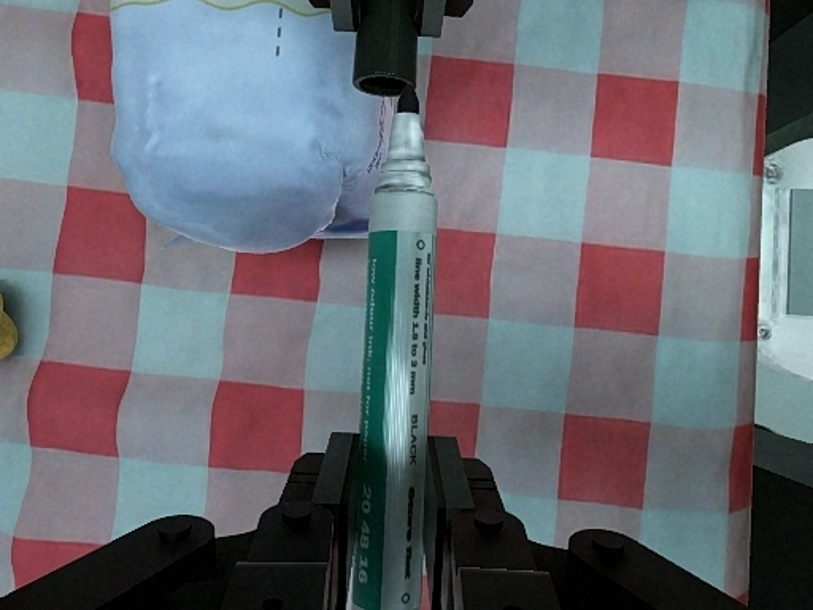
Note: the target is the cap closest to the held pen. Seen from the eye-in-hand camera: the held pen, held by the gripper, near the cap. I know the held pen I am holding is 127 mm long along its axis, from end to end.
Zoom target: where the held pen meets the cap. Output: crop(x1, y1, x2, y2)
crop(340, 0, 570, 230)
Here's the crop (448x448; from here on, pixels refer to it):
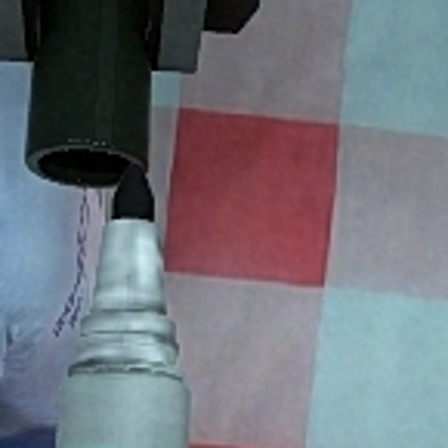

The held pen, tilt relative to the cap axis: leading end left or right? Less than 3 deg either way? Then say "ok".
ok

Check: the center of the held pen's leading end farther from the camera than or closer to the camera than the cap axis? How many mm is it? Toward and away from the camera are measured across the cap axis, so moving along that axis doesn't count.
Closer, 13.3 mm

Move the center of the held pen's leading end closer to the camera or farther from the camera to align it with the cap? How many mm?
Farther, 13.3 mm

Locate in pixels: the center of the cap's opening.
(86, 167)

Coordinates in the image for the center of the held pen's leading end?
(135, 165)

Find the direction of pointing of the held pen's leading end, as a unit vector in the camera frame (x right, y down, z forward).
[0.04, -1.00, 0.04]

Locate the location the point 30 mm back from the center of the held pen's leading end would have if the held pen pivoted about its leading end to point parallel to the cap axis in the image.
(121, 413)

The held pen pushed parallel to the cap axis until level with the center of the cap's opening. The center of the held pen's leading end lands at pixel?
(136, 132)
